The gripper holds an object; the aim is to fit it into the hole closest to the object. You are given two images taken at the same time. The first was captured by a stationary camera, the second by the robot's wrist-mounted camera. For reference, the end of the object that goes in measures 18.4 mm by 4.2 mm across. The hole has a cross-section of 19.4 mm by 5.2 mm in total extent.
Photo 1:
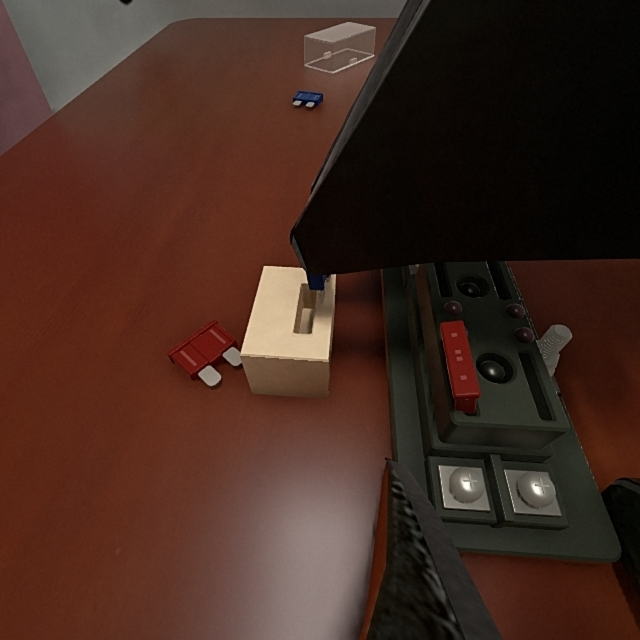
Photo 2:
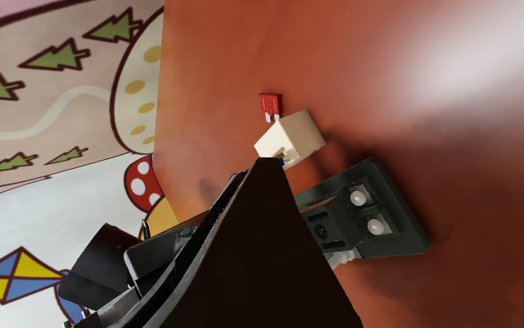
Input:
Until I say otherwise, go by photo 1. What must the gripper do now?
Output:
Tilt the object's tail end 6.3° right and 7.2° to the near side, pivoting on its leading end. Turn it 6.9° counterclockwise, as seen from its tail end. Move the object 5.9 mm left and 4.6 mm to the near side. Then guide it straight in.
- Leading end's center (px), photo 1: x=325, y=289
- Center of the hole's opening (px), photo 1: x=306, y=307
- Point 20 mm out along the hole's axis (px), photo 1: x=303, y=254
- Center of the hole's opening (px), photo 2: x=277, y=156
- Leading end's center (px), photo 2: x=283, y=162
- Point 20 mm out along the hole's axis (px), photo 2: x=250, y=169
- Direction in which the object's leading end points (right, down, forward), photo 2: [0.78, -0.21, 0.59]
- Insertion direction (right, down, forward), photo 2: [0.78, -0.36, 0.51]
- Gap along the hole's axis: 2.2 mm
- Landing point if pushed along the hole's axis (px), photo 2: x=286, y=161
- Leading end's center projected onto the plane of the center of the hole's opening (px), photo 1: x=325, y=295
